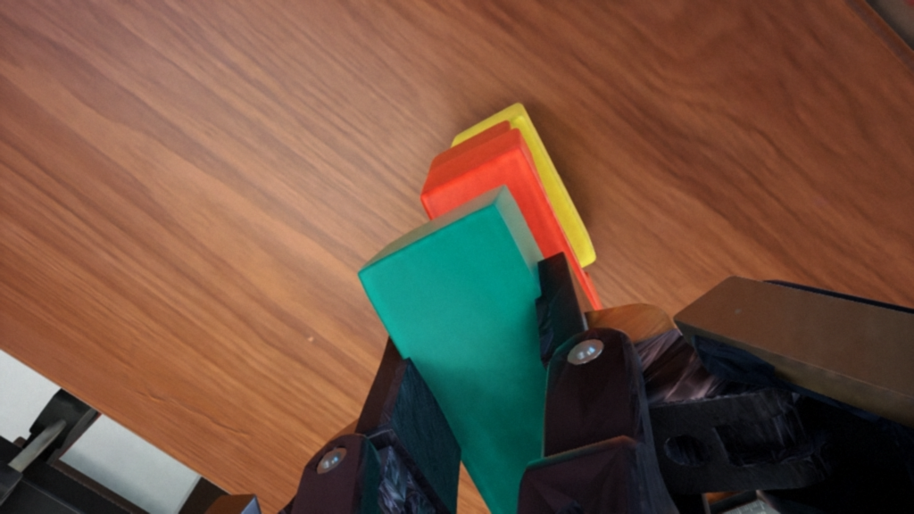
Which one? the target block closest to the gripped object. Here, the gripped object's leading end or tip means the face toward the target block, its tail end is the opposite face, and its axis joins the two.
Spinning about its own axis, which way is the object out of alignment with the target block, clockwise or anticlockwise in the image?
It's out anticlockwise.

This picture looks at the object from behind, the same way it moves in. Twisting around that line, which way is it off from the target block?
Counterclockwise.

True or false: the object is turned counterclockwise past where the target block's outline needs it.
True

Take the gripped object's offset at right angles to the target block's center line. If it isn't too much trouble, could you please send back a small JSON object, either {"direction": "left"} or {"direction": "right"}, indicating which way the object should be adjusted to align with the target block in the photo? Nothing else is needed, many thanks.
{"direction": "right"}

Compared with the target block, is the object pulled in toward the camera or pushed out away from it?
Pushed out

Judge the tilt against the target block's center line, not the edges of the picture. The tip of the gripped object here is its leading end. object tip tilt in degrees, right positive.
3

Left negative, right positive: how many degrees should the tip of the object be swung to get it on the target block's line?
-3°

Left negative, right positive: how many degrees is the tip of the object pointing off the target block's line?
3°

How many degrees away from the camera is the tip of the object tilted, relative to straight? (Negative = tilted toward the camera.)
8°

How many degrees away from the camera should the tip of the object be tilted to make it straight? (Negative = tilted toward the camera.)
-8°
